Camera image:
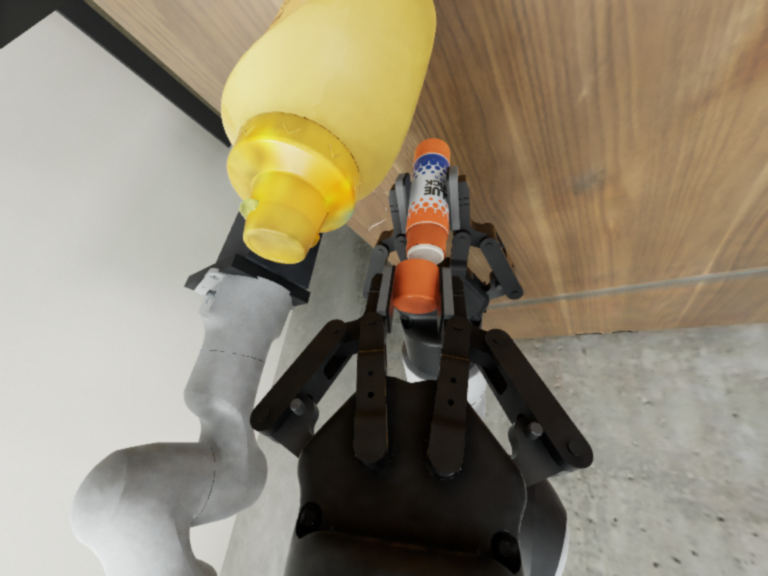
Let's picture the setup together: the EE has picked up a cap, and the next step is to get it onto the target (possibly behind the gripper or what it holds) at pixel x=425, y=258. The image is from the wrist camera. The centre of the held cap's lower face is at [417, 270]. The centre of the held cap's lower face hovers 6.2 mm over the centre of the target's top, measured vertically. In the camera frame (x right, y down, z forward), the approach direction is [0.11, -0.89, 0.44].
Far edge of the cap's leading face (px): [416, 280]
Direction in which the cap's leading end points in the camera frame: [0.10, -0.89, 0.43]
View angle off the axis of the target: 57.2°
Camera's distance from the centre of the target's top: 17.4 cm
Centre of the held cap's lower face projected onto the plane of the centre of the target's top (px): [417, 261]
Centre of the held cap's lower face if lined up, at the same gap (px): [424, 266]

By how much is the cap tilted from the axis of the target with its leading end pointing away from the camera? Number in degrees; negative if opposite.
-0.3

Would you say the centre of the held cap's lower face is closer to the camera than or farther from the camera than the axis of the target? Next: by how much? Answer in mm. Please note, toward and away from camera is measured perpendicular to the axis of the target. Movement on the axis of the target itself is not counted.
4.6 mm farther

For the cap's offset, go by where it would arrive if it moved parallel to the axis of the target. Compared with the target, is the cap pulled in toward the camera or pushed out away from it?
Pushed out

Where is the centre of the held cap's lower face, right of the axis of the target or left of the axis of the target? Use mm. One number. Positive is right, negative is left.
-4.7

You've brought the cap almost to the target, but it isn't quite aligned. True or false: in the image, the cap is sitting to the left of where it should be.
True

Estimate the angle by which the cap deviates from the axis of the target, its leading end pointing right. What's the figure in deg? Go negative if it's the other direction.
-0.7
